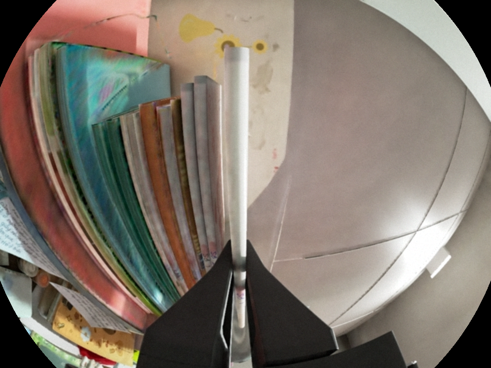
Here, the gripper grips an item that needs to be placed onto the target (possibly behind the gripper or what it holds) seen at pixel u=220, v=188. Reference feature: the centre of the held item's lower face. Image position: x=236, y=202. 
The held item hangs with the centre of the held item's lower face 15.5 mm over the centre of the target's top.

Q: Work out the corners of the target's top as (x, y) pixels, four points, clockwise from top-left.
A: x=207, y=74, x=222, y=85, x=224, y=218, x=224, y=303

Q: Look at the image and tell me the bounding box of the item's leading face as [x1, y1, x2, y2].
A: [223, 47, 238, 327]

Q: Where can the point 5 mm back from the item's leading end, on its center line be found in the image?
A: x=241, y=202

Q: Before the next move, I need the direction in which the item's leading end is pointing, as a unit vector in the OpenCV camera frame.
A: [-1.00, 0.01, -0.03]

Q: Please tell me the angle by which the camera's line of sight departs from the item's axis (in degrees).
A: 89 degrees

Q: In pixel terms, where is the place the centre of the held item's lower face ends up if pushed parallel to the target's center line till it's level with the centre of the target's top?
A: x=218, y=202

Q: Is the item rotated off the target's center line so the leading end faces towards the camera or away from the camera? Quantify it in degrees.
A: Away, 3 degrees

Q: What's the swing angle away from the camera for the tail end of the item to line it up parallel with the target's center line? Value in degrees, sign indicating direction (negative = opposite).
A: 3

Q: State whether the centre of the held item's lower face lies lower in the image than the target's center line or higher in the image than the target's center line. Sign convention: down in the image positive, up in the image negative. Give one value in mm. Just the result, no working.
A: 13.8

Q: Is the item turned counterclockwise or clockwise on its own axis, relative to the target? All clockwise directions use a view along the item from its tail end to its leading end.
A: Counterclockwise
